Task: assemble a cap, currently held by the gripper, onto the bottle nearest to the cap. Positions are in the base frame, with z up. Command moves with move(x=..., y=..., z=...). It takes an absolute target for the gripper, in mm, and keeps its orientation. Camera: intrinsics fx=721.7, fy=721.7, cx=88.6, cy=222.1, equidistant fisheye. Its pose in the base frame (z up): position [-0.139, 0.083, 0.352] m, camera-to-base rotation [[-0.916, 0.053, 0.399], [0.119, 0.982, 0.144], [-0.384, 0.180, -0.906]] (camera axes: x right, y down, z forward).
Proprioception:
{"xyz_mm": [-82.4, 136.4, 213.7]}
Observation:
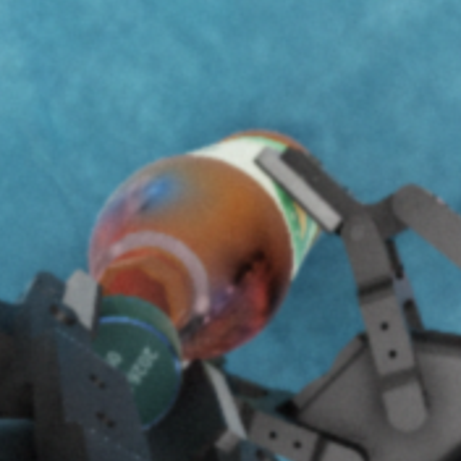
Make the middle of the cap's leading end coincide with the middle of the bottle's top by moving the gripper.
move(x=-81.2, y=129.4, z=198.8)
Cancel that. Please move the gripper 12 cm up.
move(x=-82.4, y=136.4, z=333.7)
